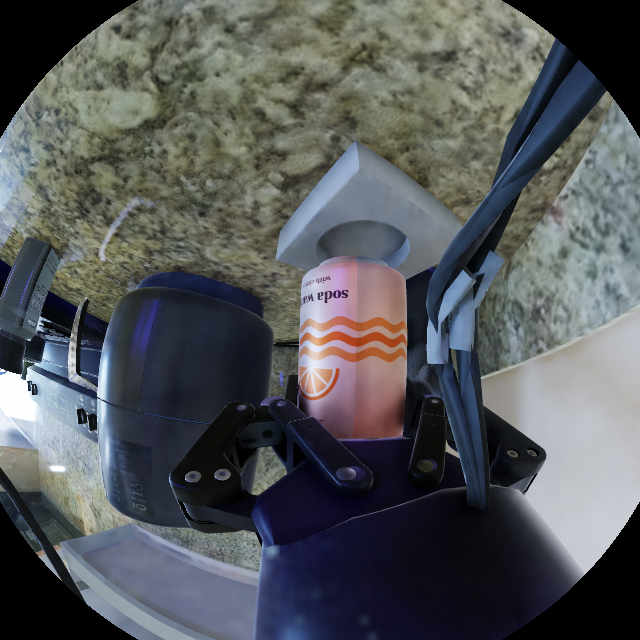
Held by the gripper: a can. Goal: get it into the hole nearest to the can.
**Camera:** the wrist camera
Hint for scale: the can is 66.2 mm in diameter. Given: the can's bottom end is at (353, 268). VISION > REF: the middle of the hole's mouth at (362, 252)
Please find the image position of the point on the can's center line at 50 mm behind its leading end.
(353, 346)

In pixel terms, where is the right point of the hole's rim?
(409, 251)

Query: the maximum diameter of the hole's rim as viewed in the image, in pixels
94 px

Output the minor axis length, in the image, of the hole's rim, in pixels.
55 px

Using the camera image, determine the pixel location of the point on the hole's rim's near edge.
(362, 220)

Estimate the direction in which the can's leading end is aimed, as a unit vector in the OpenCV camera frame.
[0.03, -0.99, 0.13]

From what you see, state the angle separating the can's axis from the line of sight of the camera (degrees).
71°

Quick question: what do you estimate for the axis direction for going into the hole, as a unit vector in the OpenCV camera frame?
[0.04, -0.94, 0.35]

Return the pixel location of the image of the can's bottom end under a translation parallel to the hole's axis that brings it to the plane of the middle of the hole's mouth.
(352, 239)

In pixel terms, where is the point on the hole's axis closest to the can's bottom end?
(364, 280)

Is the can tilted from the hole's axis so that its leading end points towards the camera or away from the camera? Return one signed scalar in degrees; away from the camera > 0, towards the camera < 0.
-13

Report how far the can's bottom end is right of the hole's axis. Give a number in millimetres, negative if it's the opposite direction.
-6.9

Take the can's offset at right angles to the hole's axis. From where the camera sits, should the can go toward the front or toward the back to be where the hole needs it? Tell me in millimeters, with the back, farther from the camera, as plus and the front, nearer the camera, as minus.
+16.1 mm

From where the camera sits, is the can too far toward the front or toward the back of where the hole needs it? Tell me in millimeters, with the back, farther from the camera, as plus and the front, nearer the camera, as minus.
-16.1 mm

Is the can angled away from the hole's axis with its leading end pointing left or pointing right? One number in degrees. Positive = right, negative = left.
1
